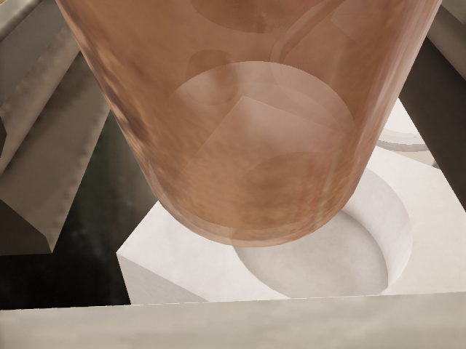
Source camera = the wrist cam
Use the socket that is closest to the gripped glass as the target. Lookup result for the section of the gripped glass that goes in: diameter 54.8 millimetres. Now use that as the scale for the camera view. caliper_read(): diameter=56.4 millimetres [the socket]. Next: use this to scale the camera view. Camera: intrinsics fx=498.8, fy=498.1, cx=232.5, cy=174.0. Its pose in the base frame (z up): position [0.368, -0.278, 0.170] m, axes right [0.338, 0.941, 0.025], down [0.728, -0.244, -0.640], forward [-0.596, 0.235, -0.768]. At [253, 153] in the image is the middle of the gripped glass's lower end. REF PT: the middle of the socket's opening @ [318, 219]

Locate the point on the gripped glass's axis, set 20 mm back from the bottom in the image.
[251, 98]
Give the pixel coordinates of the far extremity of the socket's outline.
[327, 153]
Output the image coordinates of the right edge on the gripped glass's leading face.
[359, 169]
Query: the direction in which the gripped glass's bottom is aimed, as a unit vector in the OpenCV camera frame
[0.05, 0.54, 0.84]
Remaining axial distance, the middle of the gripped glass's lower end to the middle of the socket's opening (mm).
36.4 mm
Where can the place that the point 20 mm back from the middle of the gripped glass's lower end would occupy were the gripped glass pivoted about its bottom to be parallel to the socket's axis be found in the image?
[258, 89]
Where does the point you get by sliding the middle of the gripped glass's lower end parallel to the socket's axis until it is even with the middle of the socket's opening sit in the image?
[246, 235]
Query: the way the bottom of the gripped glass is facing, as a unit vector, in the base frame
[-0.10, 0.11, -0.99]
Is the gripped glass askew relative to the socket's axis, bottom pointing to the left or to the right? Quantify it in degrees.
2 degrees right
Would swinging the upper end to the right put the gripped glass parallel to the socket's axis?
yes
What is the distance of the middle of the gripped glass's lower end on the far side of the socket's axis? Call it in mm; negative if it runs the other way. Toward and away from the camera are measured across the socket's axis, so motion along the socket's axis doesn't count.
-10.8
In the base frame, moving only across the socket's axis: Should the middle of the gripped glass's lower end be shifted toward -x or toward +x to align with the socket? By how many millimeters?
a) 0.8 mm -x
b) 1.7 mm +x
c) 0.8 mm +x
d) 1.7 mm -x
b
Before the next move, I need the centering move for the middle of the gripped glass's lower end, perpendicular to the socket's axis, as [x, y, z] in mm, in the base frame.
[1.7, 23.2, 0.0]
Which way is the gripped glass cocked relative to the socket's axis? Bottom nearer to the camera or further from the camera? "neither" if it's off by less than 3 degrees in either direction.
further
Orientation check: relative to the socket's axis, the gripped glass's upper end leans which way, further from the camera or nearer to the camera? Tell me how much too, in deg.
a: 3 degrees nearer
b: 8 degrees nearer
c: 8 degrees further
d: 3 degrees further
b
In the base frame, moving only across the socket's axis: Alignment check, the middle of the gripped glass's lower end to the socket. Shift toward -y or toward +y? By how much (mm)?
23.2 mm +y
